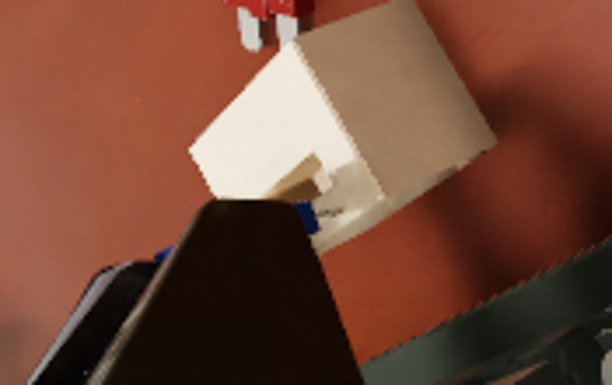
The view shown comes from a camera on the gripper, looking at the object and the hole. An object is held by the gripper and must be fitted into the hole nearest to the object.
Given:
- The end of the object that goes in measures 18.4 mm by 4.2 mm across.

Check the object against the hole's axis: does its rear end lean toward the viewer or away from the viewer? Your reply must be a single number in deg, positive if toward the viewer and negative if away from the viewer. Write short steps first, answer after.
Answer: Leading end at (315,221)
10 mm back along its center line: (257,238)
If it were straight, that would be at (257,250)
The difference has a component of 4.0 px toward the viewer
At about 4.18 px/mm, that's 4.0 / 4.18 = 1.0 mm
Its rear end leans asin(1.0 / 10) = 6° that way, so its leading end points away from the viewer
=> 6

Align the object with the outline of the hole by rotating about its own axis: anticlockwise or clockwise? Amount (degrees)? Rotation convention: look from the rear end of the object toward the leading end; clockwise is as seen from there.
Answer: 7° anticlockwise

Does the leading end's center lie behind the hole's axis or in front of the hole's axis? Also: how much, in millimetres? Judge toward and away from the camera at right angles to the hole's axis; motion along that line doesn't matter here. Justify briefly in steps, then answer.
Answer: Leading end at (315,221), hole at (290,195)
Gap along the axis ≈ 2.2 mm
Pushed straight in, it lands at (328,215)
Its miss has a component of 25.1 px toward the viewer
Scale that way ≈ 4.29 px/mm
Offset = 25.1 / 4.29 = 5.9 mm
=> 5.9 mm in front

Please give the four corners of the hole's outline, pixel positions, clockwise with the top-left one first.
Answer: (251,204), (314,150), (334,185), (268,235)

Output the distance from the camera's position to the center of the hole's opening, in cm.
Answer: 15.2 cm

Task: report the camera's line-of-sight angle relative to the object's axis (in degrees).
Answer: 50

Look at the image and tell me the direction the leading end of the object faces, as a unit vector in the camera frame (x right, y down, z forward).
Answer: [0.78, -0.21, 0.59]
